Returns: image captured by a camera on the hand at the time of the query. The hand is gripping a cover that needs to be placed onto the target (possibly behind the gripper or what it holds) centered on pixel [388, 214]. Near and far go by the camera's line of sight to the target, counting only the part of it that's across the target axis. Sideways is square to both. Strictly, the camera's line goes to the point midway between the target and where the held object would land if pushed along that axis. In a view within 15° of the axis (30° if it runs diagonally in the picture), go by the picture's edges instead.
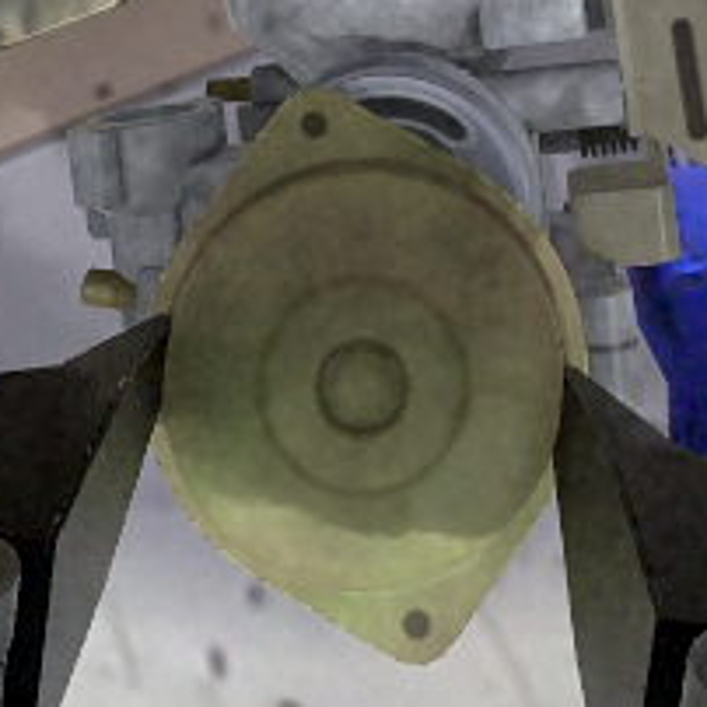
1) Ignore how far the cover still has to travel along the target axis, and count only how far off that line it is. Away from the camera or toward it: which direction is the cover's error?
Away from the camera.

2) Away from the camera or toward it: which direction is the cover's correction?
Toward the camera.

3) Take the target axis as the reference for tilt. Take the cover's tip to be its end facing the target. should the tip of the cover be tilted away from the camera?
no

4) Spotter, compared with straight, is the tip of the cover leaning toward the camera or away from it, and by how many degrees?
Away from the camera, 10°

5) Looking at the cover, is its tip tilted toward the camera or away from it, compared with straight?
away
